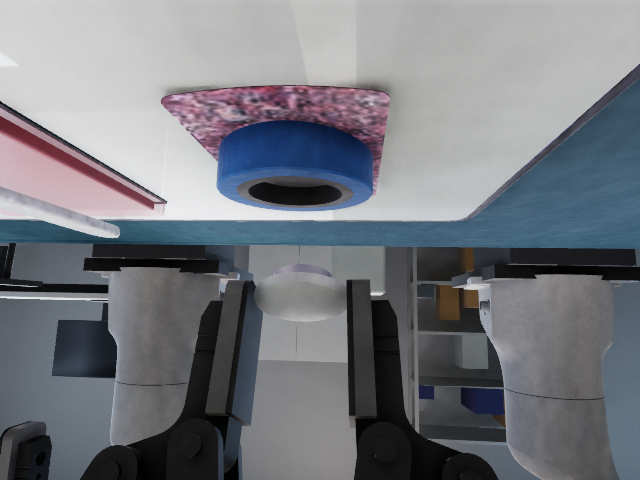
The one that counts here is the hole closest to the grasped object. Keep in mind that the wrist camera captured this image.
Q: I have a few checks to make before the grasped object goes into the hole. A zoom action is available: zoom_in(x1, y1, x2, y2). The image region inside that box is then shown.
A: zoom_in(190, 140, 400, 350)
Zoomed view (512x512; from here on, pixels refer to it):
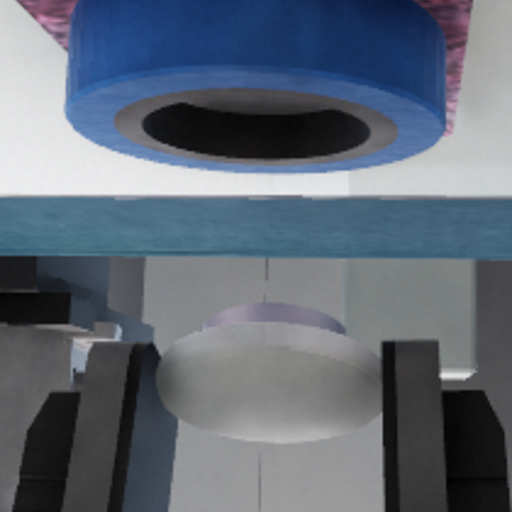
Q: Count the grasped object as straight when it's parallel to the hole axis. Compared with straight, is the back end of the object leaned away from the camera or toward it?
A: Toward the camera
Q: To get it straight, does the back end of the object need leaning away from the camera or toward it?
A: Away from the camera
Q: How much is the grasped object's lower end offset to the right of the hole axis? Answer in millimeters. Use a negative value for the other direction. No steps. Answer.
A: 3.2
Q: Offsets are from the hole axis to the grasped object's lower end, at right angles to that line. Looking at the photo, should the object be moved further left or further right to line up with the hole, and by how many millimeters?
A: Further left, 3.2 mm
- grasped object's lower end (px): (275, 339)
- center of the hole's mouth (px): (256, 132)
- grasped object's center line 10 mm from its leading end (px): (271, 411)
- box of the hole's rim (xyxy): [142, 97, 370, 159]
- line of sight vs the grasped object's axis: 63°
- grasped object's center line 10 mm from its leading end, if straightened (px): (272, 418)
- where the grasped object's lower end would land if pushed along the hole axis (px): (281, 132)
